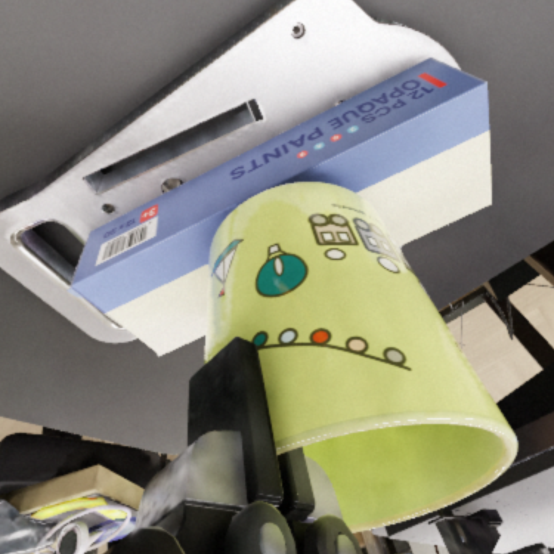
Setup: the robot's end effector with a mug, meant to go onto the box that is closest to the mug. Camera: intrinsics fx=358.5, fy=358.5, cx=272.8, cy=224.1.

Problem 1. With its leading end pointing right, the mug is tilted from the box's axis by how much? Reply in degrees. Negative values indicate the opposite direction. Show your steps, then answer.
Leading end at [297, 255]
50 mm back along its center line: [321, 346]
If it were straight, that would be at [331, 344]
The difference has a component of 10.2 px left
At about 2.69 px/mm, that's 10.2 / 2.69 = 3.8 mm
Its tail end leans asin(3.8 / 50) = 4° that way, so its leading end points right
Answer: 4
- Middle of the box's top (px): [292, 243]
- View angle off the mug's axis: 44°
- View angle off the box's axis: 42°
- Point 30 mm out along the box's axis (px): [308, 287]
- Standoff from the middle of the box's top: 9.1 mm
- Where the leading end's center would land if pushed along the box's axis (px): [293, 243]
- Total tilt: 4°
